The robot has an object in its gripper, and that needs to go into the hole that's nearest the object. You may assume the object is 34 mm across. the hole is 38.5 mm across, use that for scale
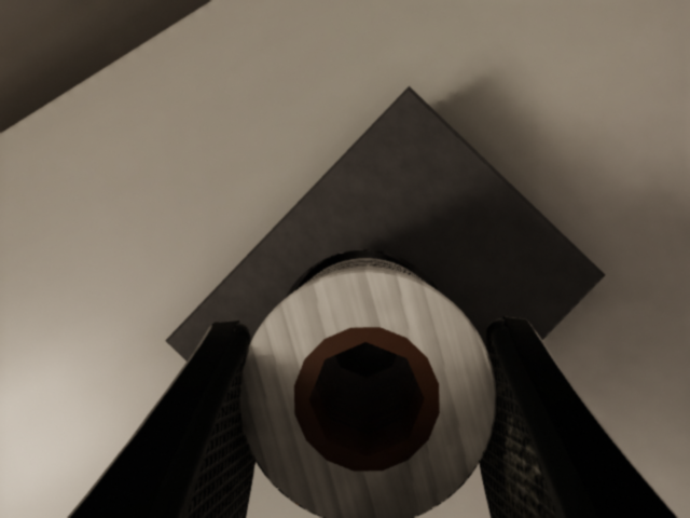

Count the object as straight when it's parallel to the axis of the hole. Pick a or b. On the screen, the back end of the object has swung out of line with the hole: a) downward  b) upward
a
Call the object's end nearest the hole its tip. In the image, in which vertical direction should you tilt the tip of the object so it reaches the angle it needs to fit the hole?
Down
